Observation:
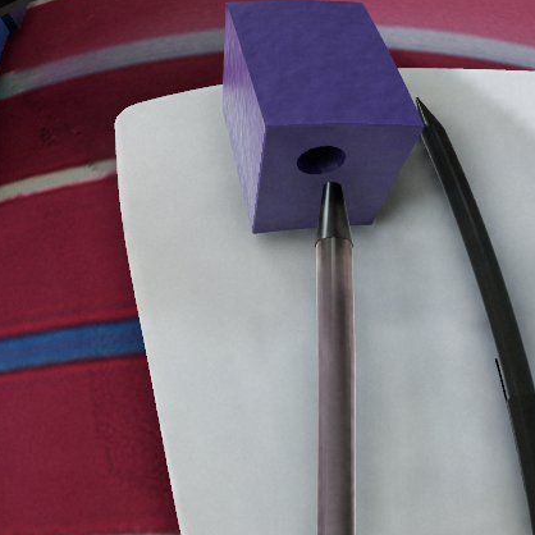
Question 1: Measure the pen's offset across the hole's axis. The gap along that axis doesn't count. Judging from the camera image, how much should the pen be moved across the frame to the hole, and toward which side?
0.7 mm toward the left

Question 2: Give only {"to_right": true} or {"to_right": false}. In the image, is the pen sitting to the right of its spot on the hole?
{"to_right": true}

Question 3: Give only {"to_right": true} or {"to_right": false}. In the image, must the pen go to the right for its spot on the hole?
{"to_right": false}

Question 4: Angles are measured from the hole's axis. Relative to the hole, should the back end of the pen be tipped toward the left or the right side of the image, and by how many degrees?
Toward the right side, 11 degrees

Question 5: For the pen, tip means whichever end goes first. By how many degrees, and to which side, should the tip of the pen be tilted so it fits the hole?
11° to the left

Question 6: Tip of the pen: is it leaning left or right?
Right.

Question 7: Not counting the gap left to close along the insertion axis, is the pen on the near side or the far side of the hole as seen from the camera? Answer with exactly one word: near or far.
far

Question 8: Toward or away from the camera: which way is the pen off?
Away from the camera
